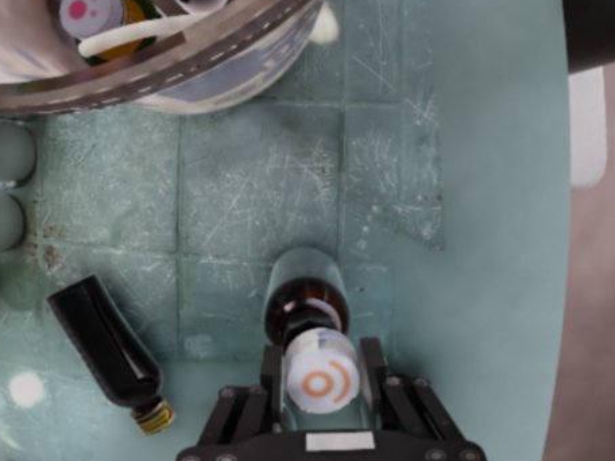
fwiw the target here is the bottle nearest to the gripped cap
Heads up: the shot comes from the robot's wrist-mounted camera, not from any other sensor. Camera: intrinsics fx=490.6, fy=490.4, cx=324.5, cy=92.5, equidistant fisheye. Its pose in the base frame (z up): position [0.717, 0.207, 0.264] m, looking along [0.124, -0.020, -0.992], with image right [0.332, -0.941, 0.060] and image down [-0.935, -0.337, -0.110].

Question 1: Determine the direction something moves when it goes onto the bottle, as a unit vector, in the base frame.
[0.00, 0.00, -1.00]

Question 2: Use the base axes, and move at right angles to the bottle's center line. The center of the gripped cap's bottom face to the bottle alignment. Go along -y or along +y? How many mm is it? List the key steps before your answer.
Move right ≈ -2.8 mm, along [0.42, -0.91, 0.00]
Move to the far side ≈ -1.8 mm, along [-0.91, -0.42, 0.00]
y: -2.8 × -0.91 + -1.8 × -0.42 = 3.3 mm
Answer: +y, 3.3 mm

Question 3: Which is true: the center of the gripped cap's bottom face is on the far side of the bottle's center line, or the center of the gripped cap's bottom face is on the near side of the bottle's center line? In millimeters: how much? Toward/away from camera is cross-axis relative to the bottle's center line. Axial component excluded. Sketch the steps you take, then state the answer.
Leading end at (320, 361), bottle at (311, 347)
Gap along the axis ≈ 12.6 mm
Pushed straight on, it lands at (318, 350)
Its miss has a component of 3.5 px to the far side
Scale that way ≈ 1.98 px/mm
Offset = 3.5 / 1.98 = 1.8 mm
Answer: far side, 1.8 mm

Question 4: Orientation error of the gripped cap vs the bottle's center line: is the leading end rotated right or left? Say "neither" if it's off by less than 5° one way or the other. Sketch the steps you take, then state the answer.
Leading end at (320, 361)
20 mm back along its center line: (322, 382)
If it were straight, that would be at (322, 382)
The difference has a component of 0.1 px right
At about 2.63 px/mm, that's 0.1 / 2.63 = 0.0 mm
Its back end leans asin(0.0 / 20) = 0° that way
Answer: neither

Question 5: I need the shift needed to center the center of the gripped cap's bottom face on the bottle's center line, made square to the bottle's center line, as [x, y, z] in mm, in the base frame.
[0.4, 3.3, 0.0]

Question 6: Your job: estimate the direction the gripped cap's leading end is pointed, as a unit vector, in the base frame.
[0.00, 0.00, -1.00]
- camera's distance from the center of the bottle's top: 22.7 cm
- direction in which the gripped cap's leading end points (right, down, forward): [-0.06, 0.11, 0.99]
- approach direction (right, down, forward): [-0.06, 0.11, 0.99]
